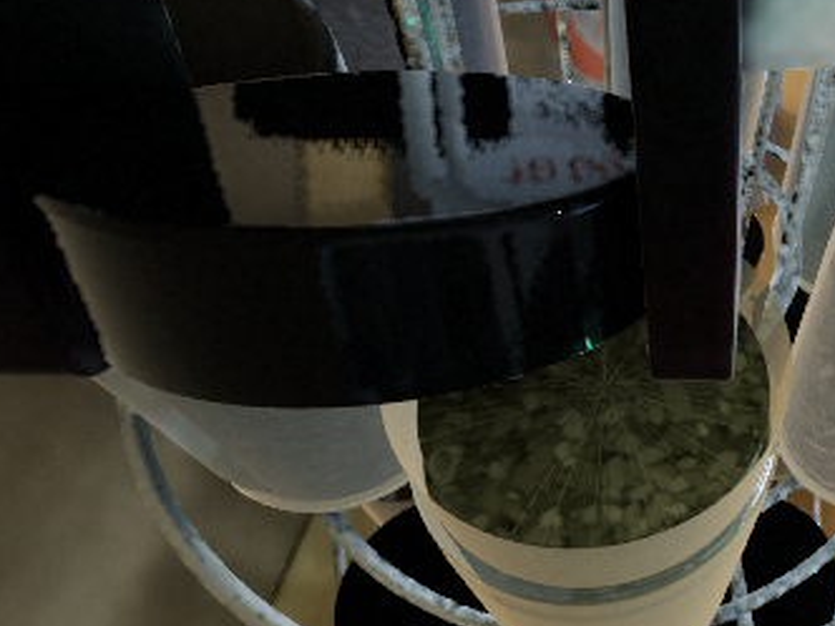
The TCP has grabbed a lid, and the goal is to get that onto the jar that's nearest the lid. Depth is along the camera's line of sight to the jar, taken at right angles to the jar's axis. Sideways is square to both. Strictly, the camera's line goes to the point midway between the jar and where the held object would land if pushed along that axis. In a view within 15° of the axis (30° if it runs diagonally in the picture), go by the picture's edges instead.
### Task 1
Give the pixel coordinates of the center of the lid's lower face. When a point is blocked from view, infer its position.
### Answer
(432, 260)
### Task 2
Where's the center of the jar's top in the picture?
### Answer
(605, 385)
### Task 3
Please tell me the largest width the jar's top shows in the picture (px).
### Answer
359 px
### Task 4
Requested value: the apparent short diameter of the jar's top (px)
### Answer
301 px
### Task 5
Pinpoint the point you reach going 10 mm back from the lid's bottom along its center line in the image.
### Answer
(412, 156)
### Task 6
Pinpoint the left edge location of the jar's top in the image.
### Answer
(415, 435)
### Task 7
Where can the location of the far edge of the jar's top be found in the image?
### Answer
(568, 256)
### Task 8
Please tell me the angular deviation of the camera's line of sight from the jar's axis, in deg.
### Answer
27 deg
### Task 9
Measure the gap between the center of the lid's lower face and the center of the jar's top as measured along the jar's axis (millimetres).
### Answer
14.7 mm
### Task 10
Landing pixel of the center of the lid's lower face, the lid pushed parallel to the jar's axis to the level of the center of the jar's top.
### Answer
(462, 340)
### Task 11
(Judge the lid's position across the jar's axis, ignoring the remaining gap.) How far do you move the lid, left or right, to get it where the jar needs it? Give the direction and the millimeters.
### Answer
12.9 mm right
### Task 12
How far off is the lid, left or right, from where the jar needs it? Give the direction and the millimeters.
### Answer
12.9 mm left
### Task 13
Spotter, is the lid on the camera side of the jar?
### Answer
No
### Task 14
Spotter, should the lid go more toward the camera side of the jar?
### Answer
Yes
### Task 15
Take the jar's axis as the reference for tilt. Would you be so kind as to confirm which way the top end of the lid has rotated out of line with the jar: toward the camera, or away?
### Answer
Away
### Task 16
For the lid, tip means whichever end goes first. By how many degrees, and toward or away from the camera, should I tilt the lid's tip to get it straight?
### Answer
27 degrees, away from the camera.
